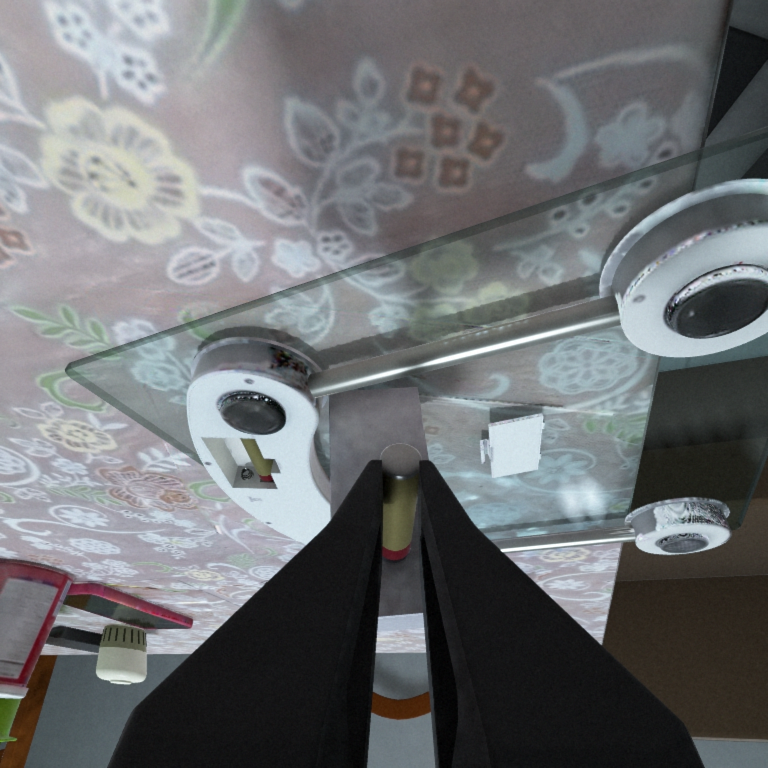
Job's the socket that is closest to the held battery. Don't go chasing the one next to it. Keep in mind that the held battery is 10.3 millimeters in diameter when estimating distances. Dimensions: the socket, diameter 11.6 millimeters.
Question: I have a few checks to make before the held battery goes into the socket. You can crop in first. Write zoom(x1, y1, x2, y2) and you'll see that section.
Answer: zoom(340, 480, 470, 610)
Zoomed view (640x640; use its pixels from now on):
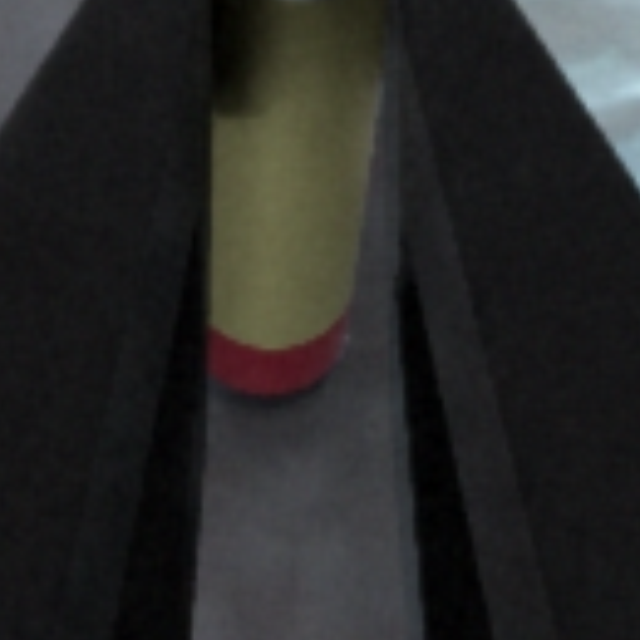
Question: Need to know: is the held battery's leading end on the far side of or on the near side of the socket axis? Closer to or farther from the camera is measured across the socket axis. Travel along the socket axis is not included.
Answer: Near side
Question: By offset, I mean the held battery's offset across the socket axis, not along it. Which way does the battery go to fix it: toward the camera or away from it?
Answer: Away from the camera, 2.3 mm.
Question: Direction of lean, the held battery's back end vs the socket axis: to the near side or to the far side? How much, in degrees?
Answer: Far side, 9 degrees
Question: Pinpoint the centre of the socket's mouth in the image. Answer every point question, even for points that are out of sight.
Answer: [259, 318]
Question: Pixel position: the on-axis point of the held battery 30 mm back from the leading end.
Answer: [287, 58]
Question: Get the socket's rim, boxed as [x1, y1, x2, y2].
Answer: [170, 231, 349, 409]
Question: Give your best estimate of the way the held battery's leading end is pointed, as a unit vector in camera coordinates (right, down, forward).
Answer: [-0.03, 0.72, 0.69]
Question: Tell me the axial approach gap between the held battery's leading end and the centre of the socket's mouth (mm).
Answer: 4.4 mm
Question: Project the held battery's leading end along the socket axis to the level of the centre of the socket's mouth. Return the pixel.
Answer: [262, 354]
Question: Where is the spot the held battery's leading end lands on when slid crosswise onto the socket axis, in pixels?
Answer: [261, 294]
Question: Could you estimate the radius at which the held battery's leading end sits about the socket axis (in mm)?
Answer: 2.3 mm
